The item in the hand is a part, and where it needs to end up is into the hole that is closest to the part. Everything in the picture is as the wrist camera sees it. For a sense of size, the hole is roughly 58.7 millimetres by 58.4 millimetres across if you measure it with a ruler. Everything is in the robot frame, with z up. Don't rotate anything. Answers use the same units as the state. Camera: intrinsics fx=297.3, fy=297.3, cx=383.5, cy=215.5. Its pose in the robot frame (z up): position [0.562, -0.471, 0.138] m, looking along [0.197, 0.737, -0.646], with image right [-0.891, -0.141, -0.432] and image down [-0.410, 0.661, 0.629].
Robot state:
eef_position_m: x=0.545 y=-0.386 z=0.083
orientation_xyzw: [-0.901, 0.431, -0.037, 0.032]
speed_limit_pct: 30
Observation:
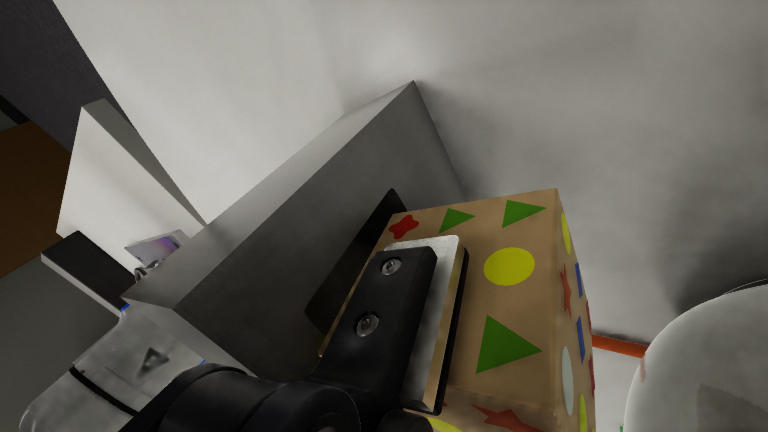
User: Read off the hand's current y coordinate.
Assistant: -0.386
